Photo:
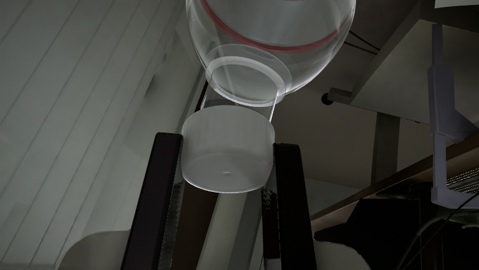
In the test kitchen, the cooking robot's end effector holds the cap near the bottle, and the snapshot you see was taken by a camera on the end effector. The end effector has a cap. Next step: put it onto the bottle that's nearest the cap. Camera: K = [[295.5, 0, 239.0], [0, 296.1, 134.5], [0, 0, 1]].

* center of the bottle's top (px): (244,86)
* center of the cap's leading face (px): (228,135)
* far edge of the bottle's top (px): (238,104)
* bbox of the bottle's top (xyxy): [204, 59, 285, 107]
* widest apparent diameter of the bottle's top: 83 px
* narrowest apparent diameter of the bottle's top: 43 px
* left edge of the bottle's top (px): (204,73)
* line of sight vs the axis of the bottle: 59 degrees
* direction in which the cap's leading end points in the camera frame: [0.02, -0.81, 0.58]
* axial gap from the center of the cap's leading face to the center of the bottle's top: 22.0 mm
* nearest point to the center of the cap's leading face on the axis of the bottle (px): (226,143)
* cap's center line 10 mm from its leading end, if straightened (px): (218,166)
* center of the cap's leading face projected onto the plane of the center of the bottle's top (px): (247,75)
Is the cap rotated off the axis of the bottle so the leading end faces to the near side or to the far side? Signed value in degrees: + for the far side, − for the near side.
15
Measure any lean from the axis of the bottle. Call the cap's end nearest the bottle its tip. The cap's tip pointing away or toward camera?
away
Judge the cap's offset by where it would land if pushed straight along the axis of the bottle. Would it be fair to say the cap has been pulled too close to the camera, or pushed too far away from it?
pulled
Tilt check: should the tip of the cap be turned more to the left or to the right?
right
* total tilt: 19 degrees
